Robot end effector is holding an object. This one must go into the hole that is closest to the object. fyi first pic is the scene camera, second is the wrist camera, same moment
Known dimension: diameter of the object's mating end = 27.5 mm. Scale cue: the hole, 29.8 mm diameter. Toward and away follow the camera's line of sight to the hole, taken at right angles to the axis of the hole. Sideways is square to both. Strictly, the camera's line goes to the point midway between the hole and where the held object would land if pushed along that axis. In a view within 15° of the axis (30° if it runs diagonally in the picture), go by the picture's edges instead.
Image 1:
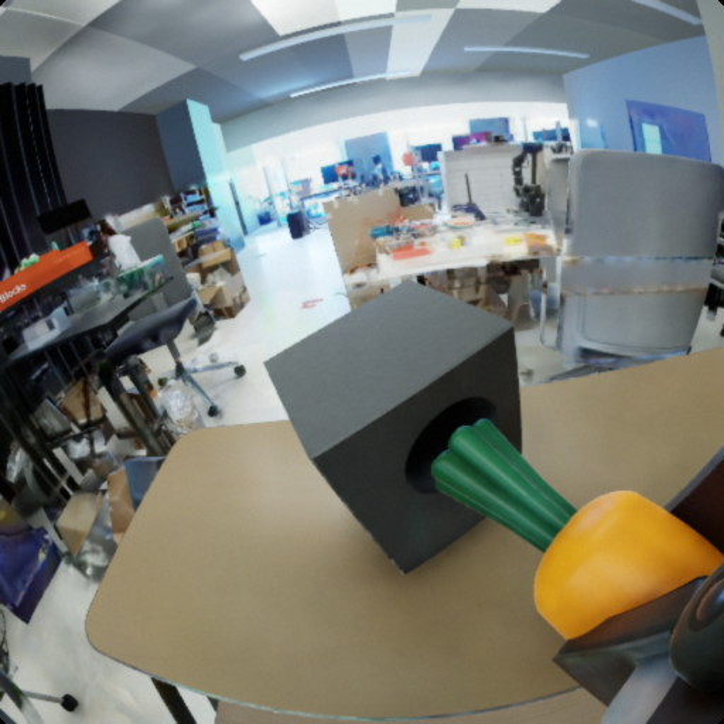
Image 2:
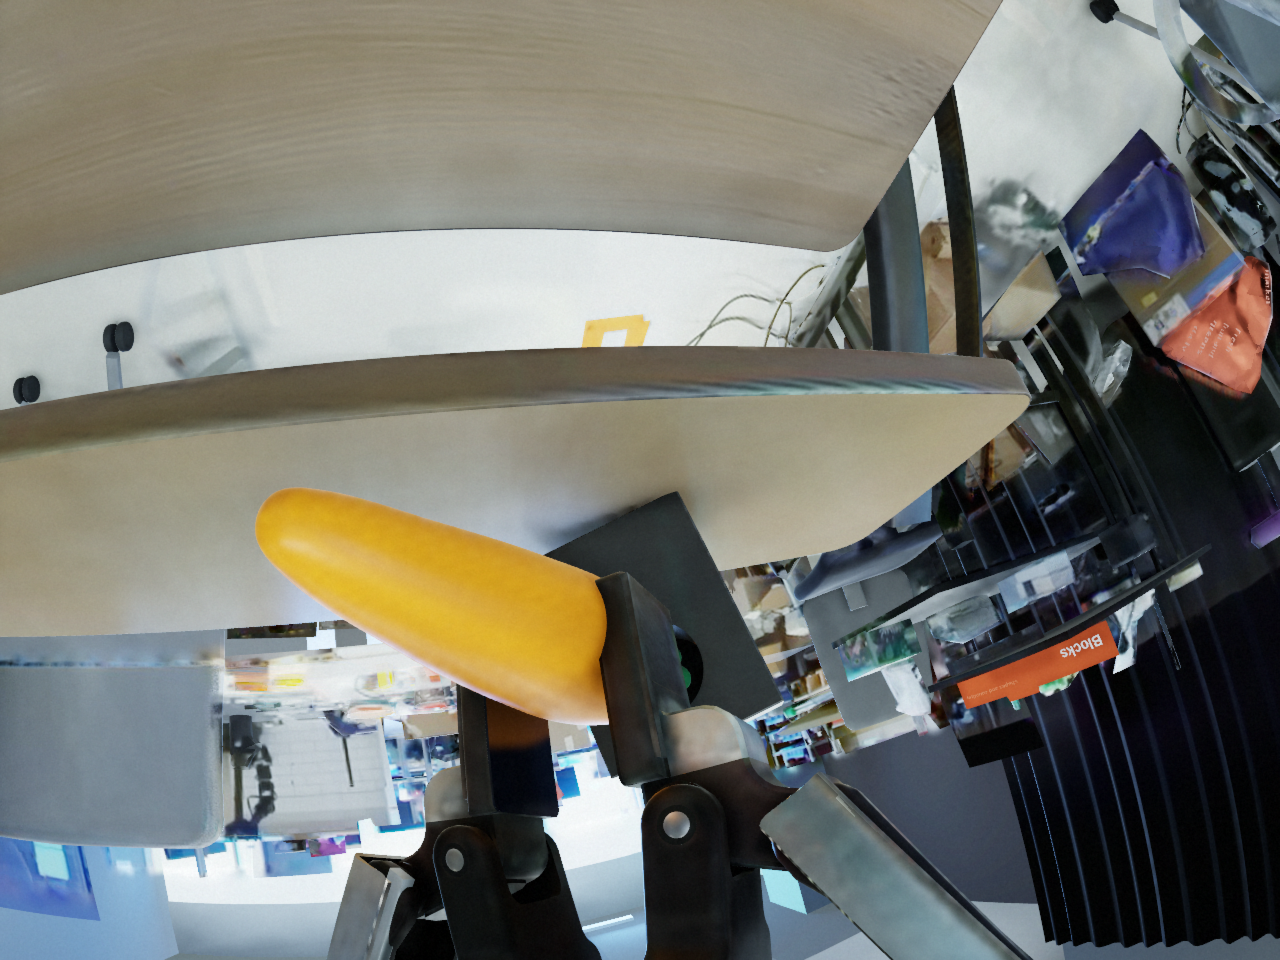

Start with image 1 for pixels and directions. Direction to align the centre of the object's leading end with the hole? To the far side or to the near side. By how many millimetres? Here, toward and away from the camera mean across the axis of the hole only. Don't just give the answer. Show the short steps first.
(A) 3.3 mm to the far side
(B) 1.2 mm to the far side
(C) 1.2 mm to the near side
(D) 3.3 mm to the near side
Image 1: leading end at (458, 451), hole at (455, 448)
Image 2: leading end at (657, 678), hole at (651, 670)
Let g be the gap along the axis, d the offset away from image 1's camera, and s the offset downward in image 1
s ≈ 0.0 mm
In image 1 it looks 0.8 mm out along the axis: 0.83 g + 0.55 d = 0.8
In image 2 it looks -2.3 mm out along the axis: 0.22 g + 0.91 d - 0.37 s = -2.3
Solving: g = 3.1 mm, d = -3.3 mm
Answer: A

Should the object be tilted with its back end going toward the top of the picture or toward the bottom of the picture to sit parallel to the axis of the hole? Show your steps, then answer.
Leading end at (458, 451)
50 mm back along its center line: (628, 584)
If it were straight, that would be at (618, 601)
The difference has a component of 19.9 px toward the top of the picture
At about 5.6 px/mm, that's 19.9 / 5.6 = 3.6 mm
Its back end leans asin(3.6 / 50) = 4° that way, so its leading end points toward the bottom of the picture
Answer: Down

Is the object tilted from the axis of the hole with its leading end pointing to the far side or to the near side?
Near side
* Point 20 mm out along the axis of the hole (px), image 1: (509, 498)
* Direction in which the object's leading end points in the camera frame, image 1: [-0.53, -0.40, 0.74]
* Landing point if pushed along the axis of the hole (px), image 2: (659, 679)
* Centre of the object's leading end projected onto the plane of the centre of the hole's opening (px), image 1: (450, 443)

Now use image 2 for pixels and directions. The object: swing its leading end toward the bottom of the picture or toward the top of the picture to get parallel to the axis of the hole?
Up

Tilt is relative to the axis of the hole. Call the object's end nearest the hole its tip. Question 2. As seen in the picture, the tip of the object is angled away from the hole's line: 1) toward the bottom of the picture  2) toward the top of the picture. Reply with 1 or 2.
1

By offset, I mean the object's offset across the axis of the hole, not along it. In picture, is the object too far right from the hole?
Yes

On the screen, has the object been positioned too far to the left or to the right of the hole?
It has been positioned too far to the right.
